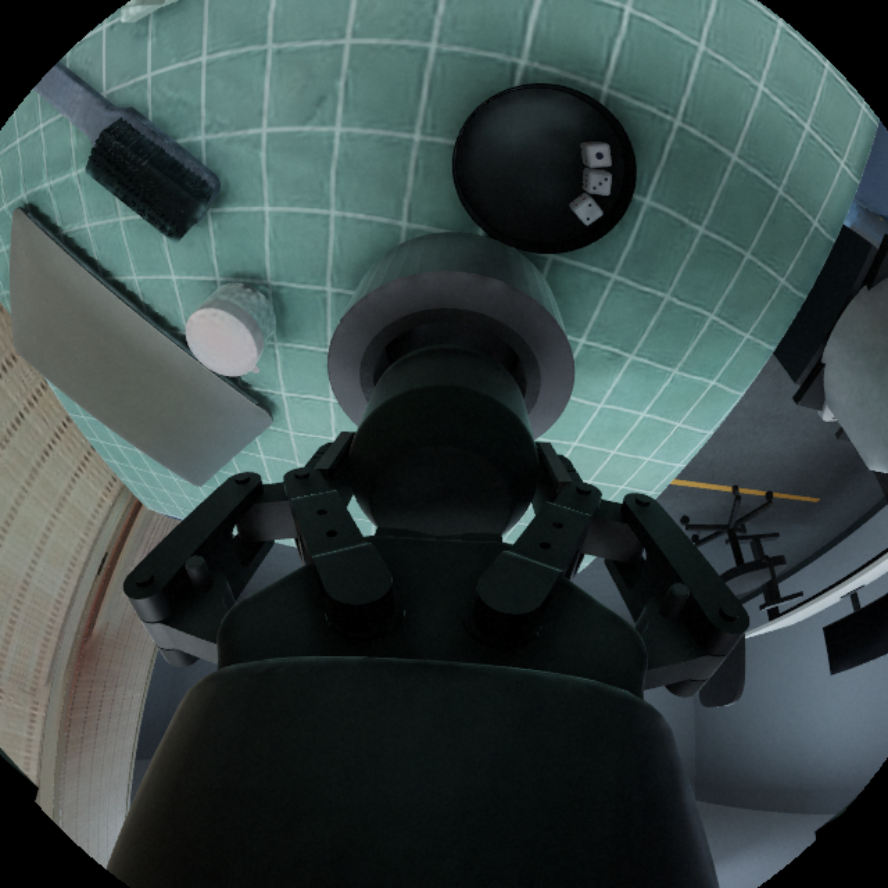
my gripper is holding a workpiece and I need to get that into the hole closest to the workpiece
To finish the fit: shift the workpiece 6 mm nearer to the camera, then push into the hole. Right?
No. Swing the workpiece's rear end 24° further from the camera, pivoting on its leading end. Then make that move, and guide it straight in.
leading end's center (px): [446, 423]
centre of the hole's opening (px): [449, 387]
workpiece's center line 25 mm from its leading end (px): [445, 447]
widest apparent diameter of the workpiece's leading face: 158 px
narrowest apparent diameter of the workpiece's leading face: 144 px
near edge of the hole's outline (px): [454, 322]
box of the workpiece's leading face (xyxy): [368, 344, 526, 489]
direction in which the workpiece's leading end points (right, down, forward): [0.04, -0.45, 0.89]
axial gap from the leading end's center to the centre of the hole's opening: 19 mm
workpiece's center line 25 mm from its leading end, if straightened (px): [443, 465]
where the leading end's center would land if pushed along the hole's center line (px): [449, 396]
